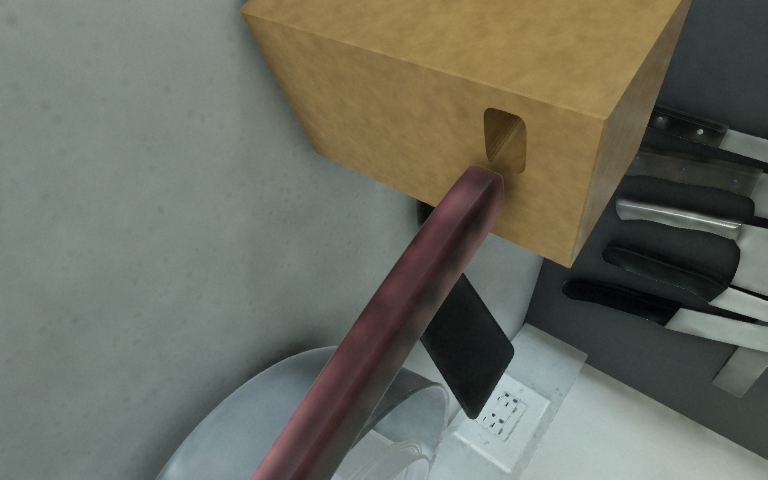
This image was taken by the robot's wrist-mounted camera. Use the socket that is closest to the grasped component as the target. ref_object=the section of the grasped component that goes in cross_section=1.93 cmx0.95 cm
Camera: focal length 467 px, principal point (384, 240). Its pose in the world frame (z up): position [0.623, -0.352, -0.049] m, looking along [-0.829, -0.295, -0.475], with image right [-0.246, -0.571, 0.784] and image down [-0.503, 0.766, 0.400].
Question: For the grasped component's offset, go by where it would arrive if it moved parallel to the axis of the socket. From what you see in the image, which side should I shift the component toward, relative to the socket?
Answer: The left
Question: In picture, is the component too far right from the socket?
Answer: Yes
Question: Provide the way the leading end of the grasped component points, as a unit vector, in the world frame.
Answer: [0.07, -1.00, 0.03]
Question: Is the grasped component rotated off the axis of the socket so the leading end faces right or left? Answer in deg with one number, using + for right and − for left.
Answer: 0
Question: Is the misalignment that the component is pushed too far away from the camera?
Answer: Yes
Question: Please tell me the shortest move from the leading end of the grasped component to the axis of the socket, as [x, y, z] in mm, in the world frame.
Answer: [4.0, 0.0, -1.1]
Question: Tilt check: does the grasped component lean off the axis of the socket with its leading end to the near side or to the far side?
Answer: near side
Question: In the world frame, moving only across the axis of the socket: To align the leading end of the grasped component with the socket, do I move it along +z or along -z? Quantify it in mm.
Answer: -z, 1.1 mm
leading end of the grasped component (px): (492, 179)
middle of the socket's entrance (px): (504, 142)
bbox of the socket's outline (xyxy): [483, 107, 526, 173]
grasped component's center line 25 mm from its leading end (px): (435, 262)
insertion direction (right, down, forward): [0.57, -0.77, 0.30]
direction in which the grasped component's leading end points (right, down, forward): [0.58, -0.79, 0.22]
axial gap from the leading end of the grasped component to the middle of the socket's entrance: 8.2 mm
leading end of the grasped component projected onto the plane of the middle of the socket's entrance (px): (509, 154)
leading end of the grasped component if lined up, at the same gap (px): (487, 167)
